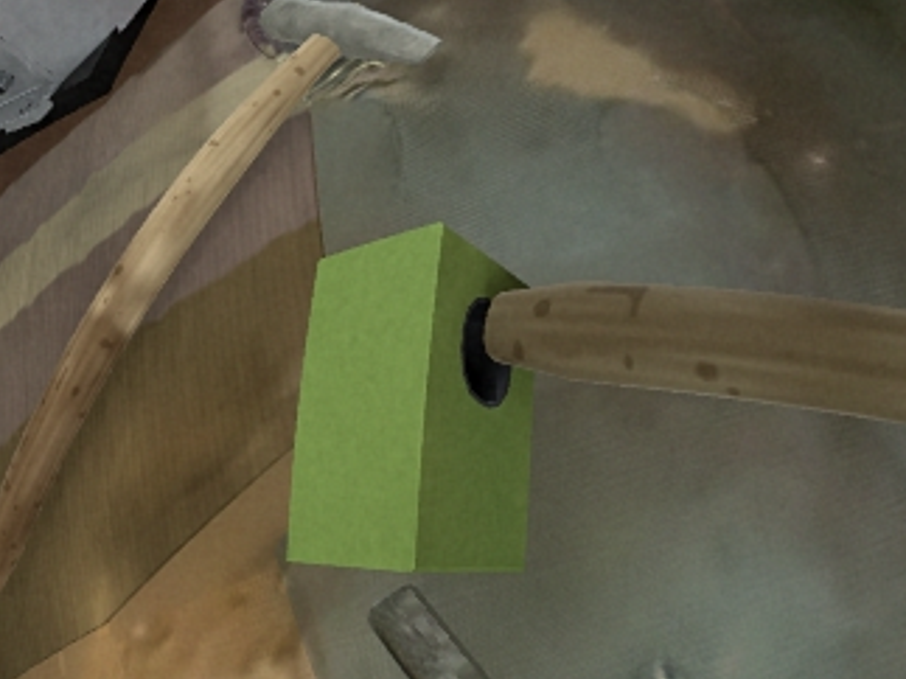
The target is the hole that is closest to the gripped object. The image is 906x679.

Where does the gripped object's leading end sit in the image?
[501, 327]

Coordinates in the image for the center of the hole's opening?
[488, 352]

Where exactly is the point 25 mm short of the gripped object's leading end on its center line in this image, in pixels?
[603, 331]

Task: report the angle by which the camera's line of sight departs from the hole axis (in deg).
58

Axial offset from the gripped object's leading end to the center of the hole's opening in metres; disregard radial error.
0.004 m

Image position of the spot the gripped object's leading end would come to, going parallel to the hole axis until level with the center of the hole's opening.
[487, 329]

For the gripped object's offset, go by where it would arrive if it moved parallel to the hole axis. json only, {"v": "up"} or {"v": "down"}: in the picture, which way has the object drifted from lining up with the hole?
{"v": "up"}

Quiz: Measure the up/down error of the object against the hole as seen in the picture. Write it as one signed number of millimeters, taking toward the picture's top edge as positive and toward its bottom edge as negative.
+5 mm

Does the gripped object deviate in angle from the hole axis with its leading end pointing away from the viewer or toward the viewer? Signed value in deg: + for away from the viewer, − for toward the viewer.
3

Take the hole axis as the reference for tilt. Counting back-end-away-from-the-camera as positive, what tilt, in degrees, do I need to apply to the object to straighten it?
3 degrees

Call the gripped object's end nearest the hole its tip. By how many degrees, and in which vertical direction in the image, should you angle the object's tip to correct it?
9° down

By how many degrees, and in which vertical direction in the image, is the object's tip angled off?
9° up
